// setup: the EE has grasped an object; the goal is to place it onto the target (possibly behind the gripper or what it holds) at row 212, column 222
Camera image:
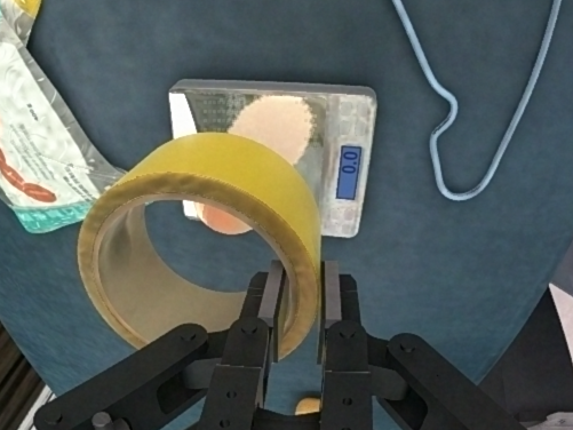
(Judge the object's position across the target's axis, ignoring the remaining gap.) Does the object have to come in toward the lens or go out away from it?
out
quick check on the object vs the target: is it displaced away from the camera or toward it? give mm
toward the camera, 3 mm
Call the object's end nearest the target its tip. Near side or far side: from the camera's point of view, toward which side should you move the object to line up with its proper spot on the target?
Far side
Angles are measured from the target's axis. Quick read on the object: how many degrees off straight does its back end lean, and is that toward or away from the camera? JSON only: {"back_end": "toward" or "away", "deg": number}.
{"back_end": "toward", "deg": 13}
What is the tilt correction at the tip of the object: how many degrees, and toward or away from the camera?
13° toward the camera
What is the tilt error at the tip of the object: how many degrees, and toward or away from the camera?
13° away from the camera
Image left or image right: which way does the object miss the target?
Image right
